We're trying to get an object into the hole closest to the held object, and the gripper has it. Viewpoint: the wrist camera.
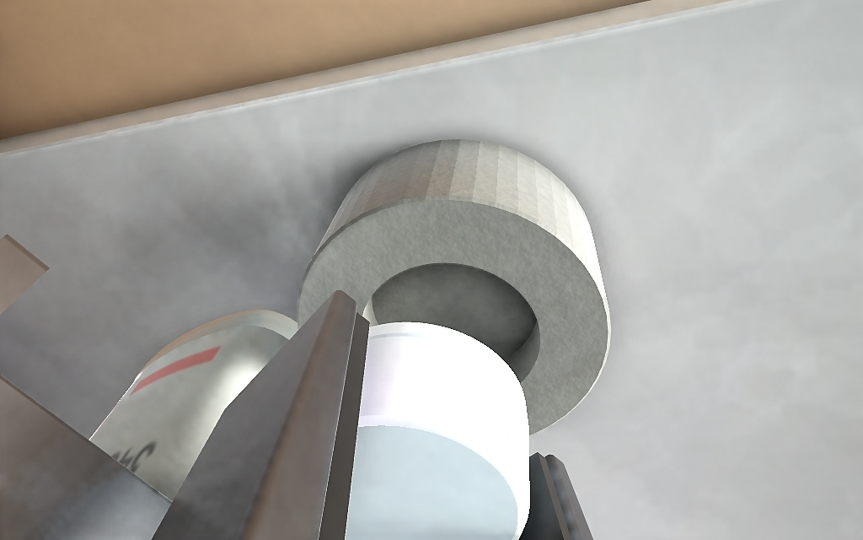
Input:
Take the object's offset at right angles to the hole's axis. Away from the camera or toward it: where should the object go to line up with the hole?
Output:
Away from it
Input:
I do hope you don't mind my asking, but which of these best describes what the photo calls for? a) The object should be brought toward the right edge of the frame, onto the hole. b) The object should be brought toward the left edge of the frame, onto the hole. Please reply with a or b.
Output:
a
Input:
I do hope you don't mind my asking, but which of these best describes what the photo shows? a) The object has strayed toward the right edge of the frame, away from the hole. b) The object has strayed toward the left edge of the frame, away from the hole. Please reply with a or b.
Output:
b
